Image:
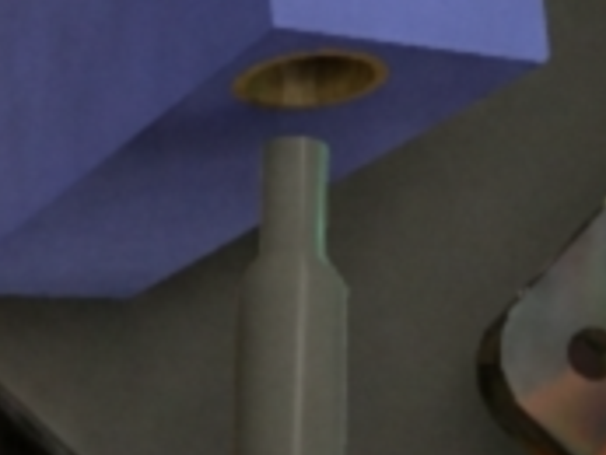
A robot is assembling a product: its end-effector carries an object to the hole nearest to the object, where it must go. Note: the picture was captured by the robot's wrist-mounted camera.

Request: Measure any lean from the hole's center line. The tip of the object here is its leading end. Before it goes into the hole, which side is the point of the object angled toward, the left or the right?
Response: It's angled toward the right.

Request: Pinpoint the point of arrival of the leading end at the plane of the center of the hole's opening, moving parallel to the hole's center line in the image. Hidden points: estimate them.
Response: (289, 98)

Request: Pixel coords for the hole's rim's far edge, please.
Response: (312, 103)

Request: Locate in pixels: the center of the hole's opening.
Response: (310, 81)

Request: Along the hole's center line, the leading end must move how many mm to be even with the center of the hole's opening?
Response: 4.6 mm

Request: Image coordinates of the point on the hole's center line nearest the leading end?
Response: (315, 131)

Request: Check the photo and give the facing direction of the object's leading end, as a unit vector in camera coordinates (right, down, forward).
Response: [0.03, -0.99, 0.10]

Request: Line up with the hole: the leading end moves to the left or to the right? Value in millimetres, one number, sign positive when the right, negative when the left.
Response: 2.0

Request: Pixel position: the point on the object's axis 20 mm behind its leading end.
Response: (289, 364)

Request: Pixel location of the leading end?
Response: (294, 147)

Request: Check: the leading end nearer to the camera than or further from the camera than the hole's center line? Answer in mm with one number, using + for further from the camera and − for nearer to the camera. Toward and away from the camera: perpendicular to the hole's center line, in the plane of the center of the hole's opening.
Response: 3.9

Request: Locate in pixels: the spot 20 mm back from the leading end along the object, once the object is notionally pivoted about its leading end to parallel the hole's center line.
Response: (316, 364)
